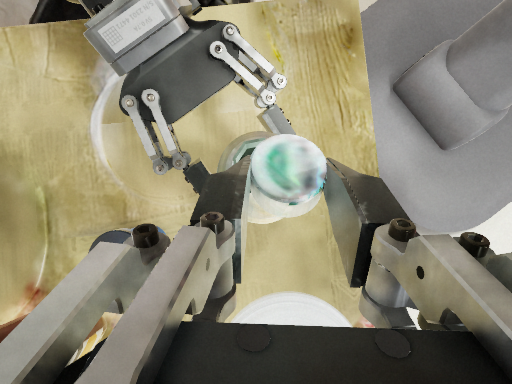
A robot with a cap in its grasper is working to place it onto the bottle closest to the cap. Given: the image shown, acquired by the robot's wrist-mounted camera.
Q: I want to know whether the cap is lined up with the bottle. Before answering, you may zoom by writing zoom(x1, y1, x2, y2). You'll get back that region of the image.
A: zoom(190, 110, 370, 290)
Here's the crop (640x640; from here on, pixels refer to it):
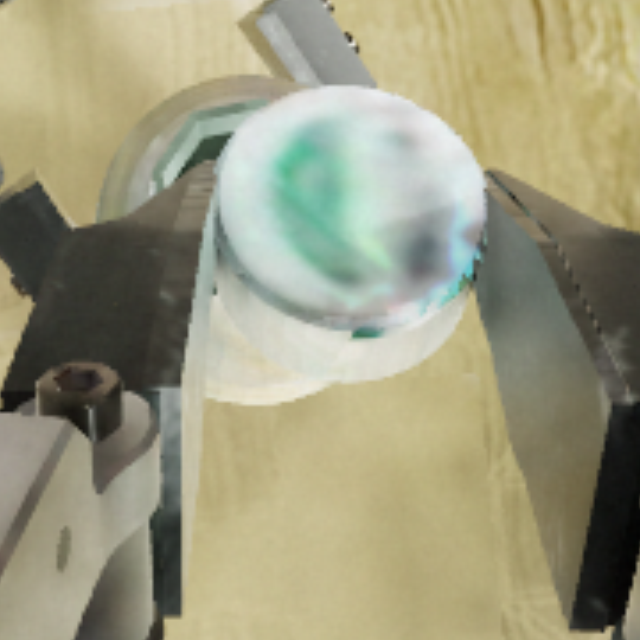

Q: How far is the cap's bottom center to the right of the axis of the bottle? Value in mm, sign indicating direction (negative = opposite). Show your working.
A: Bottom at (340, 263), bottle at (244, 189)
Gap along the axis ≈ 18.5 mm
Pushed straight on, it lands at (330, 274)
Its miss has a component of 86.3 px to the right
Scale that way ≈ 7.52 px/mm
Offset = 86.3 / 7.52 = 11.5 mm
Answer: 11.5

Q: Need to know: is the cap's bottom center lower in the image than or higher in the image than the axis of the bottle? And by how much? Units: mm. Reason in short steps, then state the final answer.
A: Bottom at (340, 263), bottle at (244, 189)
Gap along the axis ≈ 18.5 mm
Pushed straight on, it lands at (330, 274)
Its miss has a component of 85.2 px toward the bottom of the picture
Scale that way ≈ 7.48 px/mm
Offset = 85.2 / 7.48 = 11.4 mm
Answer: 11.4 mm lower

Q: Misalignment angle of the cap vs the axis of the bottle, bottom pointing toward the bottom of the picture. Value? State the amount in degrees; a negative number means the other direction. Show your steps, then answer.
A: Bottom at (340, 263)
10 mm back along its center line: (348, 219)
If it were straight, that would be at (346, 255)
The difference has a component of 36.9 px toward the top of the picture
At about 9.17 px/mm, that's 36.9 / 9.17 = 4.0 mm
Its tail end leans asin(4.0 / 10) = 24° that way, so its bottom points toward the bottom of the picture
Answer: 24
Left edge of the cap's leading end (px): (209, 262)
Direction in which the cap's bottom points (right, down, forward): [0.00, 0.46, 0.89]
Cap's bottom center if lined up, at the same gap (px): (242, 166)
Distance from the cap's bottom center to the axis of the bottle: 16.2 mm
